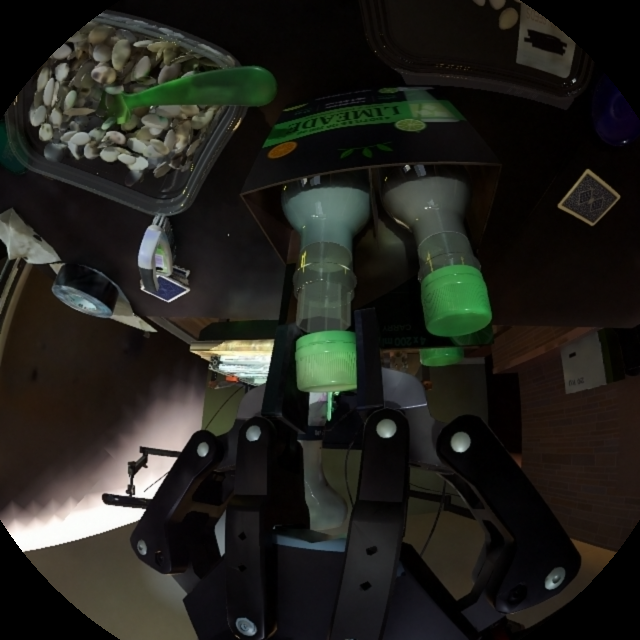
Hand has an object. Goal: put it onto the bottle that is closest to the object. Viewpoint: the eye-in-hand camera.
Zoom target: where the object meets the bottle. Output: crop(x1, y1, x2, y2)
crop(260, 300, 370, 410)
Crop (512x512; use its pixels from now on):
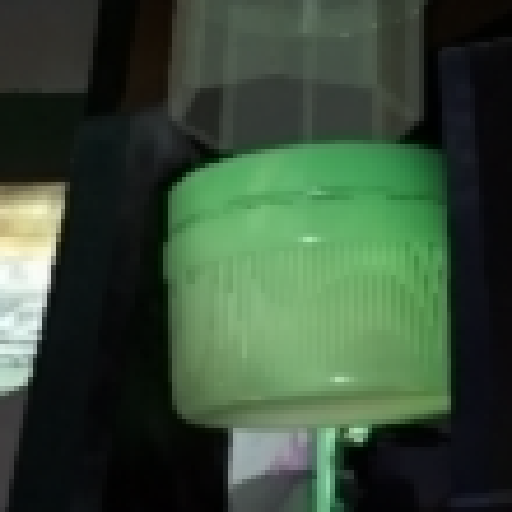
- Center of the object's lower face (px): (323, 193)
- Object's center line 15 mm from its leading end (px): (335, 378)
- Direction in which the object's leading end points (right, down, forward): [-0.05, -0.93, 0.37]
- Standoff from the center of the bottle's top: 0.0056 m
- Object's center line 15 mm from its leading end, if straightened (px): (316, 378)
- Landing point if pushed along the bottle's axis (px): (325, 128)
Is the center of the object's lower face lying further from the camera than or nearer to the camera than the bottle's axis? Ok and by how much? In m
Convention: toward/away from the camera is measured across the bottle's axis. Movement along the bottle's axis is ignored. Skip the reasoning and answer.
Further, 0.0016 m
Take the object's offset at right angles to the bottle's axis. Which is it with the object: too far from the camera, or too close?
Too far from the camera, 1.6 mm.
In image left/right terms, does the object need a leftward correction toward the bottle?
Yes
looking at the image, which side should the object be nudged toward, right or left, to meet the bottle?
left
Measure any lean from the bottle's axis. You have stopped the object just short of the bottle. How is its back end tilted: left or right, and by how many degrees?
Right, 5.8°
